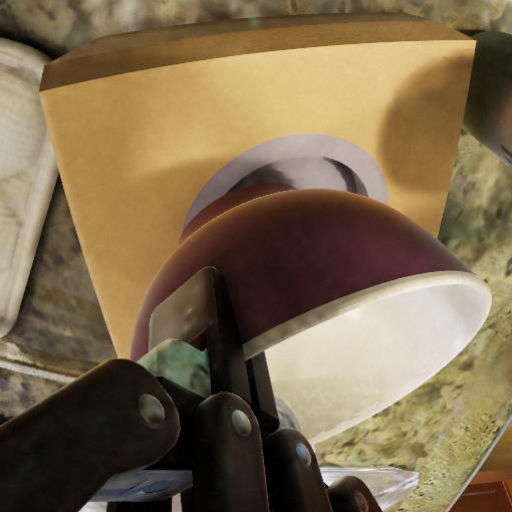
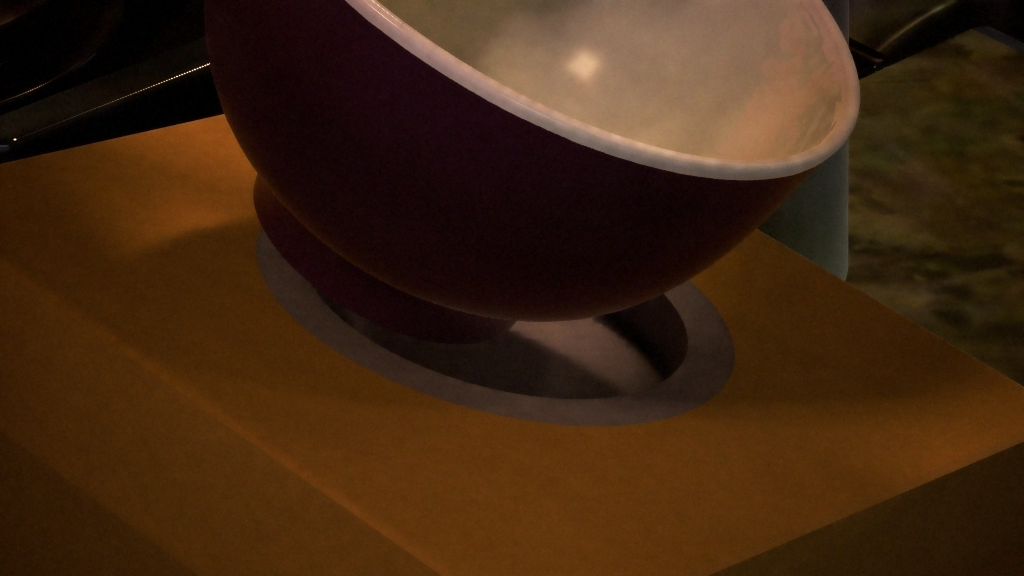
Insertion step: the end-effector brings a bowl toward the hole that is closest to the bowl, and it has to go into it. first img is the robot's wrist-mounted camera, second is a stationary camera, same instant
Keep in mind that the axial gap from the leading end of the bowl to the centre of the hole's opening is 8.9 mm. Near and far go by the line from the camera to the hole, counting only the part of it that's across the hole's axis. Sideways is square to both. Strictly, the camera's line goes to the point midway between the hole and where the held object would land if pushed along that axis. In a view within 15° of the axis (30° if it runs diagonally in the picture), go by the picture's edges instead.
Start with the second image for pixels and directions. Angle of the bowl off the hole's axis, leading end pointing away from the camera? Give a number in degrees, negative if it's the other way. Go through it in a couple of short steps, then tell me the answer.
If it were straight, the bowl would be seen about 64° from end-on
It's seen about 60° from end-on
Its tail end leans 64 - 60 = 4° closer to the camera, so its leading end points farther from the camera
Answer: +4

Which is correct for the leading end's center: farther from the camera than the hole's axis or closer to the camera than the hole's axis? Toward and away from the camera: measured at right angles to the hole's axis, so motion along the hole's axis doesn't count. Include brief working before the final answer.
The second image: leading end at (388, 244), hole at (497, 296)
The first image: leading end at (246, 236), hole at (290, 234)
Let g be the gap along the axis, d the offset away from the second image's camera, and s the offset to the right in the second image
s ≈ -20.6 mm
In the second image it looks 3.4 mm out along the axis: 0.9 g + 0.44 d + 0.01 s = 3.4
In the first image it looks -13.6 mm across the axis (right is positive): 0.98 d + 0.18 s = -13.6
Solving: g = 8.9 mm, d = -10.1 mm
Answer: Closer

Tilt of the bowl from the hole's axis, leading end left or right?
Left
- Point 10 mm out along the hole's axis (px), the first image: (299, 250)
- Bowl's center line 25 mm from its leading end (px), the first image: (273, 293)
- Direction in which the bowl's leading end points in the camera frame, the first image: [-0.35, -0.76, 0.54]
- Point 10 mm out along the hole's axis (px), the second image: (511, 246)
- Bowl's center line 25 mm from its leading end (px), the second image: (452, 133)
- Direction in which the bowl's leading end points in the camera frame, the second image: [-0.45, 0.75, 0.49]
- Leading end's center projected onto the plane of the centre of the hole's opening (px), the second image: (377, 289)
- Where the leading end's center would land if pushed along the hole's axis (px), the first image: (239, 222)

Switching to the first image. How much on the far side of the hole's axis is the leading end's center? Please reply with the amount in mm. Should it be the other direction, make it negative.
-17.7
